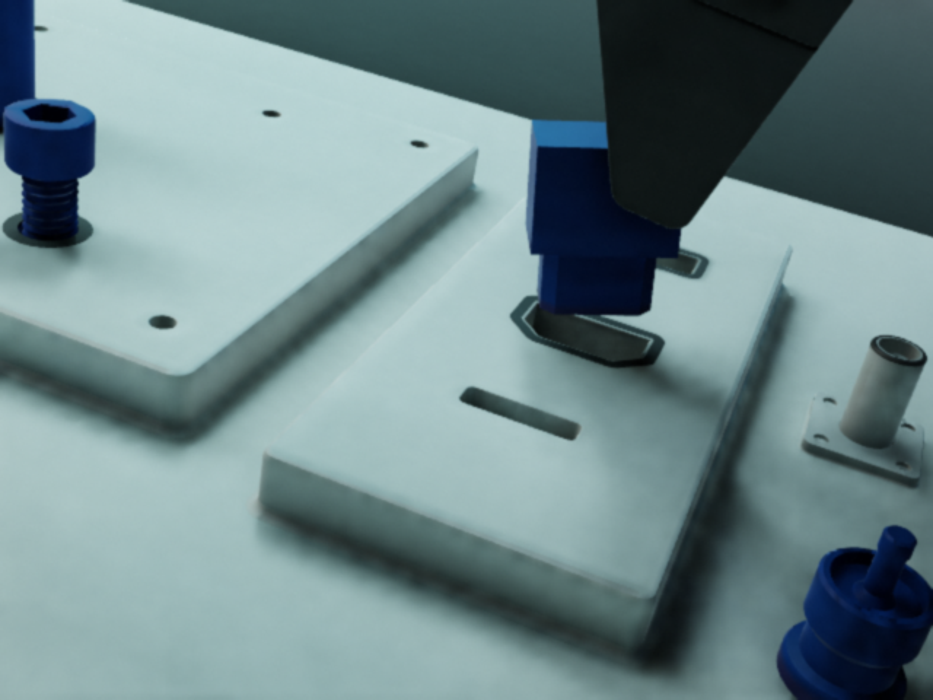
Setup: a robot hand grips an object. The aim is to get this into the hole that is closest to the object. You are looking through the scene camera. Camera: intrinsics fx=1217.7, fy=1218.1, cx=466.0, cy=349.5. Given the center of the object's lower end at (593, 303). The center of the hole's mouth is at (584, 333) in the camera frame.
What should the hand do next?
Tilt the object's back end 8.0 degrees right, pivoting on its lower end. Then slide it straight in.
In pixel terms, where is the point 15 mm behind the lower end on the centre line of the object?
(602, 209)
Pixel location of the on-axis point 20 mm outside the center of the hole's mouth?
(614, 214)
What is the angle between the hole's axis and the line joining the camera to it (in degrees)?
62.4 degrees
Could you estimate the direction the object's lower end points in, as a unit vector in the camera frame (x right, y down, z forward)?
[-0.03, 0.89, 0.46]
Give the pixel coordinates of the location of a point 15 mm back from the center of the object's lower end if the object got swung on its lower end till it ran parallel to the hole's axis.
(616, 212)
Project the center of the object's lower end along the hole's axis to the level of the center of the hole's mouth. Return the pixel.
(586, 334)
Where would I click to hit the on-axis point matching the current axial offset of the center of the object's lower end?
(592, 302)
